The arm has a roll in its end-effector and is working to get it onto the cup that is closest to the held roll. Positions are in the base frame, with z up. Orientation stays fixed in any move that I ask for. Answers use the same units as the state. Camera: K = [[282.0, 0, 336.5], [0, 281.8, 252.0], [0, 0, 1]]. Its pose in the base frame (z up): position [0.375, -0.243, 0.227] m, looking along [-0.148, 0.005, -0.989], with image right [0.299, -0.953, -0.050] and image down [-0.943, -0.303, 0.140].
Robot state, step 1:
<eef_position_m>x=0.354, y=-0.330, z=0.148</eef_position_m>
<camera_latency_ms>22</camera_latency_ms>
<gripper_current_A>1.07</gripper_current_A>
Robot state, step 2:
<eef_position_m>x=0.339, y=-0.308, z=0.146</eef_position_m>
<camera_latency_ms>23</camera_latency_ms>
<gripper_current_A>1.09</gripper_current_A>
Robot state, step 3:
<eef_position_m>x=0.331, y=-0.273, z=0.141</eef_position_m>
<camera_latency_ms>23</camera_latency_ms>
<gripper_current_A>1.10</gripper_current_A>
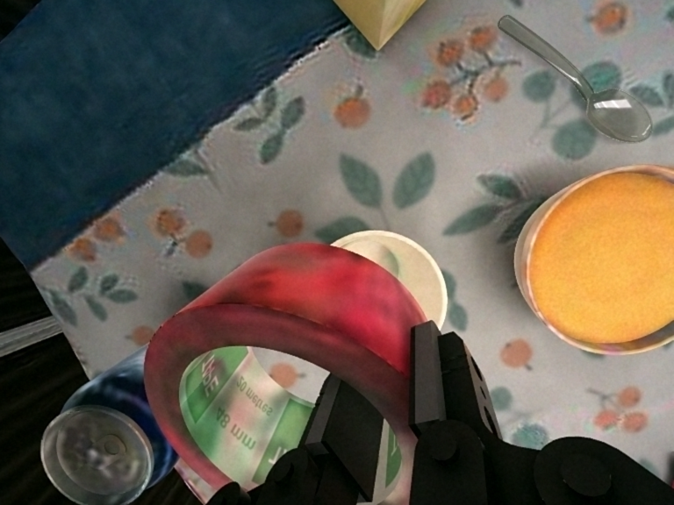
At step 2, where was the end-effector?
x=0.339, y=-0.308, z=0.146
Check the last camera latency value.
23 ms
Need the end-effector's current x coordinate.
0.331
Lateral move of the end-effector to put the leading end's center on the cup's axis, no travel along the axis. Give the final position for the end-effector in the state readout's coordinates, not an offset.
x=0.354, y=-0.294, z=0.141
